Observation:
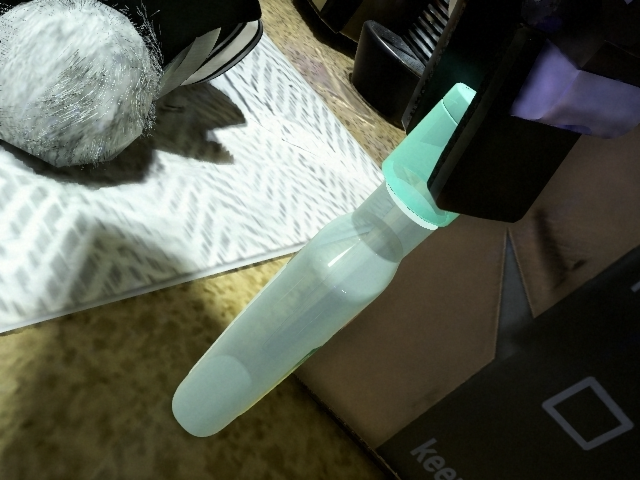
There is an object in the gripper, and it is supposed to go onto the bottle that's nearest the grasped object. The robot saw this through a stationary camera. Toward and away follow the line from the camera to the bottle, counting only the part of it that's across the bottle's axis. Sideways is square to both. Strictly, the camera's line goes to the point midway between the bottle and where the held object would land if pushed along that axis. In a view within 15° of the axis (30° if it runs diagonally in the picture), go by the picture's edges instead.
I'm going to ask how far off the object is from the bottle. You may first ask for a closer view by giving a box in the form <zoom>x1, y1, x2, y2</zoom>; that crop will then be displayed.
<zoom>350, 130, 480, 260</zoom>
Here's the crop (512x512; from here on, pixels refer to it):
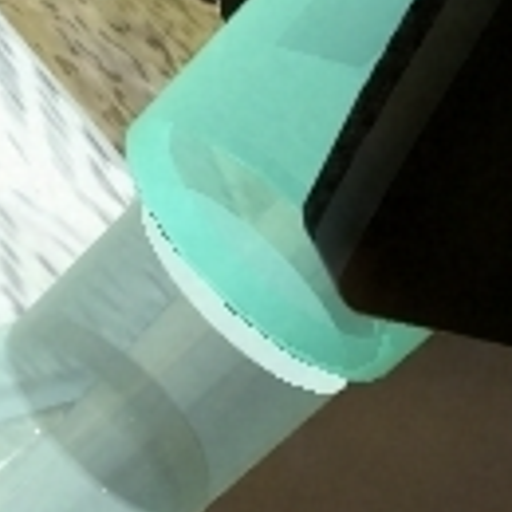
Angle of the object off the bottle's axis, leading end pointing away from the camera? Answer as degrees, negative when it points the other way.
0
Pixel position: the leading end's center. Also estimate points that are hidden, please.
[257, 248]
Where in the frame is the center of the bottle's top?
[246, 284]
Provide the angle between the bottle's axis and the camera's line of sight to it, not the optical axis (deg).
70 degrees
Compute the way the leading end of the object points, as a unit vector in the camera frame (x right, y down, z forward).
[-0.59, 0.62, 0.52]
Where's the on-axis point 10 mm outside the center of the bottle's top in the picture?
[360, 174]
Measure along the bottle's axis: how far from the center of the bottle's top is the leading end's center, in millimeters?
1.5 mm
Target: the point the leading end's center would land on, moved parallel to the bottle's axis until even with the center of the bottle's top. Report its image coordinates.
[241, 263]
